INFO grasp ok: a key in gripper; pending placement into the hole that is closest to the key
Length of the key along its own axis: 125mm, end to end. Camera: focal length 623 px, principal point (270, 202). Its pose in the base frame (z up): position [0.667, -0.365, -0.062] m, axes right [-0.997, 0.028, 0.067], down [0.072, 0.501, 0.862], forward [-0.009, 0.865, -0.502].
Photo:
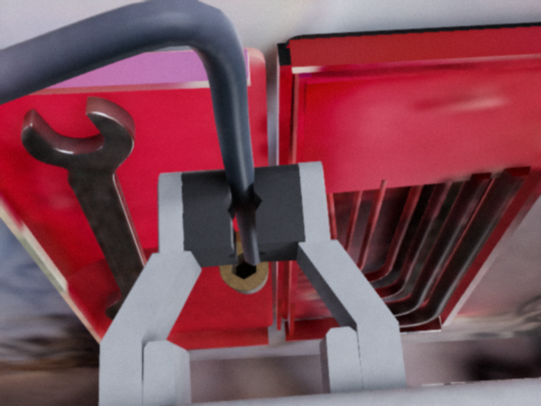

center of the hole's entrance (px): (243, 265)
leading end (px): (253, 256)
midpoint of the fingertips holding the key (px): (241, 171)
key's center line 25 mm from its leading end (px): (249, 232)
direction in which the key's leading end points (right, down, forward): [0.02, 0.33, 0.94]
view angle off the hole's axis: 4°
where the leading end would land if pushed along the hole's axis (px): (255, 263)
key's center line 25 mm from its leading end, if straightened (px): (251, 248)
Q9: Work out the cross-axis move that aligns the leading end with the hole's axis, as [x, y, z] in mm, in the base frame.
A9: [4.1, 0.2, 0.7]
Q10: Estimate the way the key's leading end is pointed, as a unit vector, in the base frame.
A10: [0.00, 0.98, -0.19]
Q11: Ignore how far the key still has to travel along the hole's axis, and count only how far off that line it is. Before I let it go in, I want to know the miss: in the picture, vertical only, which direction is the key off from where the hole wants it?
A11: Up
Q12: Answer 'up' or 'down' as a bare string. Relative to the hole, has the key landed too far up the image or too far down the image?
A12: up
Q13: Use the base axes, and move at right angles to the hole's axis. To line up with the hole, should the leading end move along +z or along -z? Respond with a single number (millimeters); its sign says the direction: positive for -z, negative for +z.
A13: -1
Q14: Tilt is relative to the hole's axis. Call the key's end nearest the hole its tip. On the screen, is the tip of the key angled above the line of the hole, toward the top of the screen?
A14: No
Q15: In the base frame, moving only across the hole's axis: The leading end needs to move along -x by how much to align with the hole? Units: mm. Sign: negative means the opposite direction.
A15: -4
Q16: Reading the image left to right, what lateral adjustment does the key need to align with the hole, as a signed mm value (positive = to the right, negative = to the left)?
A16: -4 mm
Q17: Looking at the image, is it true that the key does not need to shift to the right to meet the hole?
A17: Yes
